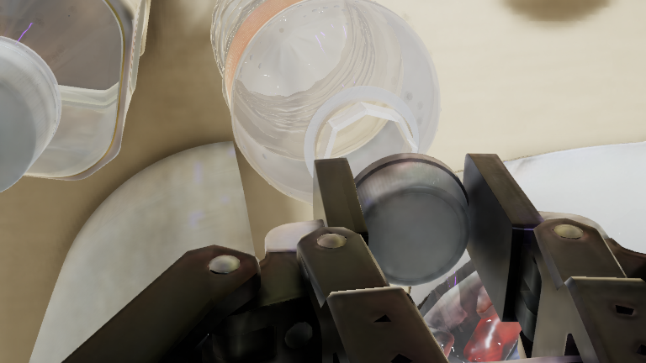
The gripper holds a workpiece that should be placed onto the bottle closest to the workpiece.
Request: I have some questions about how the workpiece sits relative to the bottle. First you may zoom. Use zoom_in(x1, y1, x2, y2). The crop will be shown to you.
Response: zoom_in(230, 40, 530, 340)
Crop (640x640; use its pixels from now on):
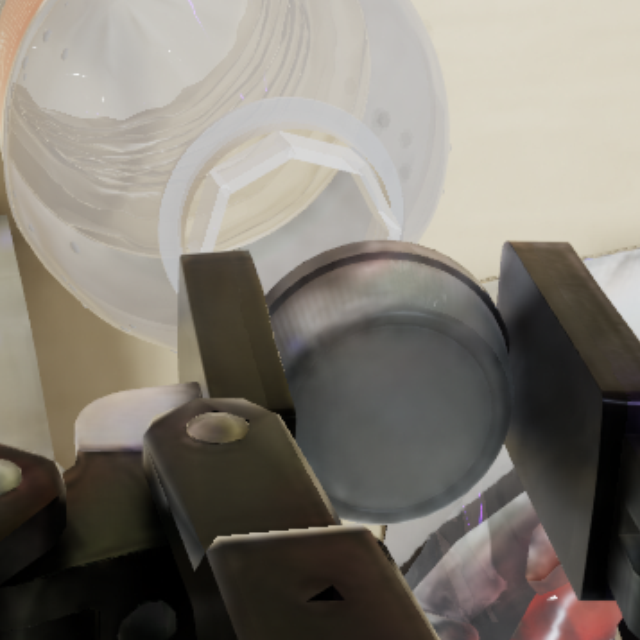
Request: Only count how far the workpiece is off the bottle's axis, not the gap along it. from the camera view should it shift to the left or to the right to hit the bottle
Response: to the left
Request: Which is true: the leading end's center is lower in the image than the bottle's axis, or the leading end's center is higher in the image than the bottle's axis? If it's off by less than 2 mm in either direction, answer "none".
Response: lower
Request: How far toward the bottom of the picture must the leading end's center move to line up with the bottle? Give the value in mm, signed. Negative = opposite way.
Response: -7.1
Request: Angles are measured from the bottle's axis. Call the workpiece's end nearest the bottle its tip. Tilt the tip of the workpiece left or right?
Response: Left
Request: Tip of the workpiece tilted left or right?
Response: Right
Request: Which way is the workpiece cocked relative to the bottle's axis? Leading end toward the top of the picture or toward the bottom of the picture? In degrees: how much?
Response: up, 4 degrees
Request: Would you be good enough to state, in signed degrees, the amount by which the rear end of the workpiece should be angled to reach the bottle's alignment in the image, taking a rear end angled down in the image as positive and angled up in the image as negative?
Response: -4°
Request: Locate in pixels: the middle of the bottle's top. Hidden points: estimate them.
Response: (300, 247)
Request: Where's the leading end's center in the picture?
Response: (371, 368)
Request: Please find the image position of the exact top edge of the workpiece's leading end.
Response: (379, 239)
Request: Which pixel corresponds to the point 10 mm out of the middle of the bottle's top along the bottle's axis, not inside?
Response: (320, 275)
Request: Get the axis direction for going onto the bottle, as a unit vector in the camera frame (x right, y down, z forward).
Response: [-0.17, -0.35, 0.92]
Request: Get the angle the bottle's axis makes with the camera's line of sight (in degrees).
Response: 23 degrees
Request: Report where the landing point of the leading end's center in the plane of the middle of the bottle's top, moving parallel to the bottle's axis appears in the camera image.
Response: (324, 302)
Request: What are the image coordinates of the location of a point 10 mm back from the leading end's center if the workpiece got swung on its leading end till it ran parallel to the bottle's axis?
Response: (398, 406)
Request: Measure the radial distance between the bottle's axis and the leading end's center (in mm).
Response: 7.8 mm
